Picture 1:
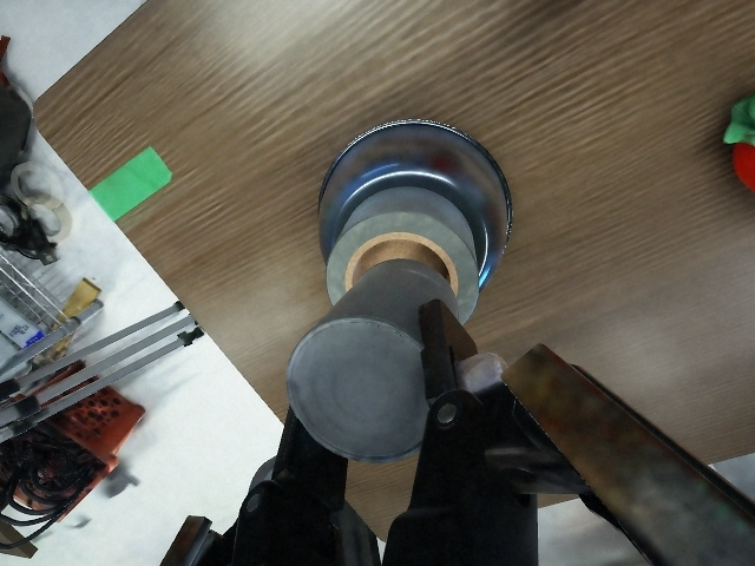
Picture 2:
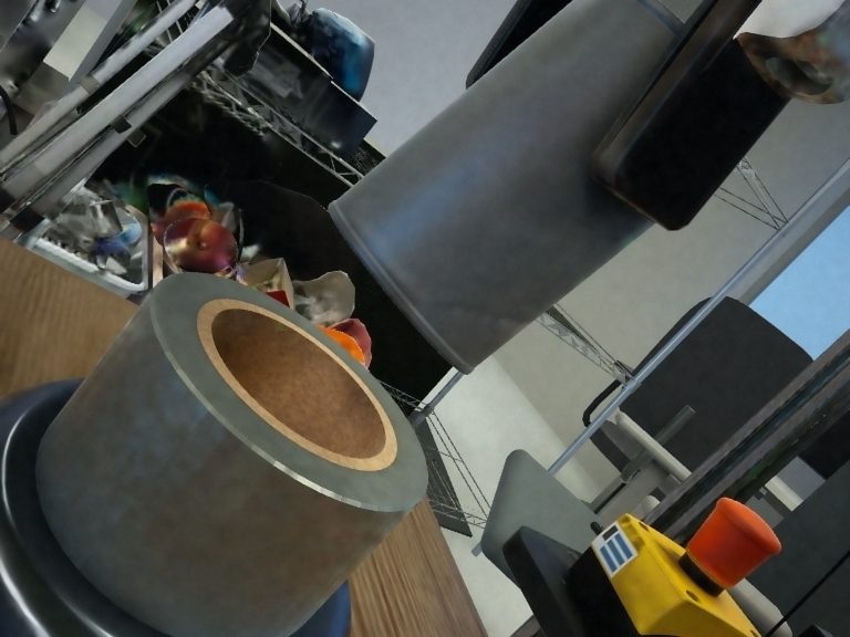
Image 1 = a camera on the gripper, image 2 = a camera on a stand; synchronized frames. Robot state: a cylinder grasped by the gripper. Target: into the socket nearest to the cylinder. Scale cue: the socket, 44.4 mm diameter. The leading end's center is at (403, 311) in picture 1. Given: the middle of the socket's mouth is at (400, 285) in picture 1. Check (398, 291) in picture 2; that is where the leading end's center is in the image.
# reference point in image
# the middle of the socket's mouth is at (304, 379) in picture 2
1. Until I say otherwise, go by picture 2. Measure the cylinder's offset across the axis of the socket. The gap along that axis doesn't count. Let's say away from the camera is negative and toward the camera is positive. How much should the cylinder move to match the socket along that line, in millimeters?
-3.2 mm
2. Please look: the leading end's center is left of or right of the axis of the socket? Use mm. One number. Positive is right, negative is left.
3.0
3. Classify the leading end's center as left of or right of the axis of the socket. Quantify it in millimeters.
Right, 3.0 mm
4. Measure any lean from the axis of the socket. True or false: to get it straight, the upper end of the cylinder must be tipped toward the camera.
True
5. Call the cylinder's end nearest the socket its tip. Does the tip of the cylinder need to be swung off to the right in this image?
Yes.
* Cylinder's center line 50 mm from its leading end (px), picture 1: (374, 370)
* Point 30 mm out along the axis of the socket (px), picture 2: (394, 272)
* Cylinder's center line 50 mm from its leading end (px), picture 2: (600, 125)
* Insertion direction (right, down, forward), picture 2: [-0.65, 0.74, 0.20]
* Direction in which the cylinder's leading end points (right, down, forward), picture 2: [-0.77, 0.63, 0.09]
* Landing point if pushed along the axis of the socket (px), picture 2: (311, 393)
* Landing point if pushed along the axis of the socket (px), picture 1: (407, 279)
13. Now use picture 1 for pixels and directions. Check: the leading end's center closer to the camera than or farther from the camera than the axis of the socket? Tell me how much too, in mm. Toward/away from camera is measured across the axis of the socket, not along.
Closer, 3.4 mm
